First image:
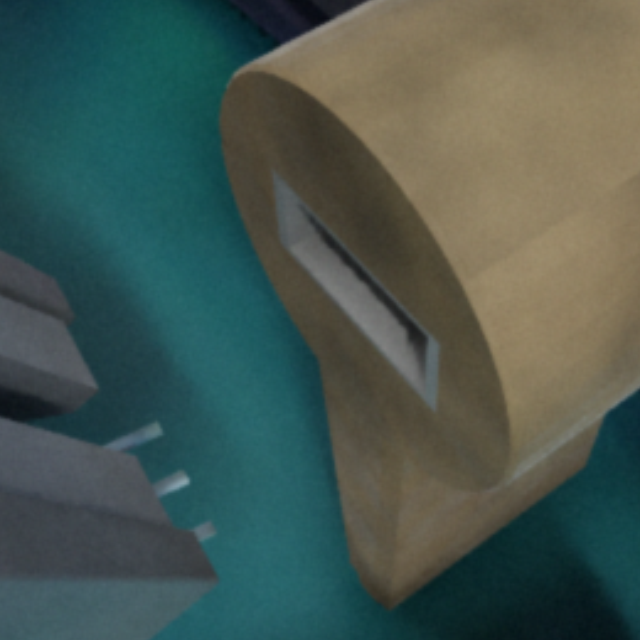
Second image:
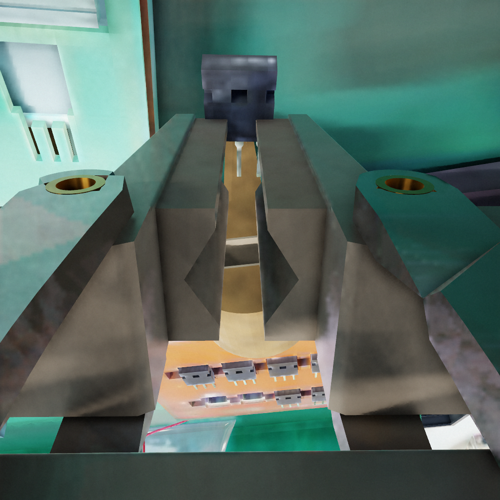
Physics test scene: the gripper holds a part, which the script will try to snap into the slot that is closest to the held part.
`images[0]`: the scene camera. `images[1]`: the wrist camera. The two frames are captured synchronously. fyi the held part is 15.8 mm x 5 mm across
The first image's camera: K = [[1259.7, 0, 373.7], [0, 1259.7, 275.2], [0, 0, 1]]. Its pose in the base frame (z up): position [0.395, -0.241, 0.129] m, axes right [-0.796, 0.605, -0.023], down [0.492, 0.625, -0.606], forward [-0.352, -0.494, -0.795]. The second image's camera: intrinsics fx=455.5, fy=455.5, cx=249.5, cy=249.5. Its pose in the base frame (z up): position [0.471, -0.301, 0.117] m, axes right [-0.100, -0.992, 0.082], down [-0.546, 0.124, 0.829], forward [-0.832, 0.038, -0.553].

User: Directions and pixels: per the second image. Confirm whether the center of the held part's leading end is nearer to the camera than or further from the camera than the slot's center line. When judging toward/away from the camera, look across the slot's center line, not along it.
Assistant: further

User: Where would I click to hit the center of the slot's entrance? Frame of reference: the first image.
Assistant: (352, 289)

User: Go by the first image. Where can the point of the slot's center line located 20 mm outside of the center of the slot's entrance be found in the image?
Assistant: (150, 414)

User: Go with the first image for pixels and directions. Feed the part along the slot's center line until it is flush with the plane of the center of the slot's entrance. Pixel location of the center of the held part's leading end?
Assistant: (353, 368)

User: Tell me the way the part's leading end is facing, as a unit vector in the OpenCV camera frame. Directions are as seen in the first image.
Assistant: [0.86, -0.38, 0.34]

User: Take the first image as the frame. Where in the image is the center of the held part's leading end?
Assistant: (186, 476)

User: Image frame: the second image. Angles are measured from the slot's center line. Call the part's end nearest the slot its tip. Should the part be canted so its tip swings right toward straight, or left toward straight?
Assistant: Right

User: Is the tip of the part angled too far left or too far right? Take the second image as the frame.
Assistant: Too far left

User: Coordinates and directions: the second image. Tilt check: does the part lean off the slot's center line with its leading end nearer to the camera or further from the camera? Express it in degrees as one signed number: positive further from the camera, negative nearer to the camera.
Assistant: 3.8

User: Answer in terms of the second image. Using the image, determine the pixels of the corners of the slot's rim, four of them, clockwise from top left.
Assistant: (213, 242), (279, 234), (282, 260), (214, 267)

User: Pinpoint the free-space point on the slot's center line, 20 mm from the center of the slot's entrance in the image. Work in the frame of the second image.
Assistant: (239, 209)

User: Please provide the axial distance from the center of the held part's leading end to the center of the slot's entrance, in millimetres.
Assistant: 18.4 mm

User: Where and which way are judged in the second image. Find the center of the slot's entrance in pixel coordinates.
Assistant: (247, 251)

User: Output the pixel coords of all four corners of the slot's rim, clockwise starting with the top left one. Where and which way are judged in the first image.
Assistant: (281, 183), (427, 336), (425, 397), (288, 248)

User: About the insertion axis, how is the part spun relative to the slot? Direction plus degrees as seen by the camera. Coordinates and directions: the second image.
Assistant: CW 3.7°

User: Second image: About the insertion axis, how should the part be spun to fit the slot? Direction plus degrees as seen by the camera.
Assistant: CCW 3.7°

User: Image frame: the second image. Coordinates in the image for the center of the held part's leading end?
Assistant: (239, 175)

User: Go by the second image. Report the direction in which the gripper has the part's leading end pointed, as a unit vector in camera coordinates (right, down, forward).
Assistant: [-0.02, 0.51, 0.86]

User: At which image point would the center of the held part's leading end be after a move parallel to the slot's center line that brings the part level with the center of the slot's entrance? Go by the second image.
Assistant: (246, 216)

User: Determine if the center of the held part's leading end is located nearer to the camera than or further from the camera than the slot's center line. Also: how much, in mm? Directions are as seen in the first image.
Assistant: further, 11.6 mm

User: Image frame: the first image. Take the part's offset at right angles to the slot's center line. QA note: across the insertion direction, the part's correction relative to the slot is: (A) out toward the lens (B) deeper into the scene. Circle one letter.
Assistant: A
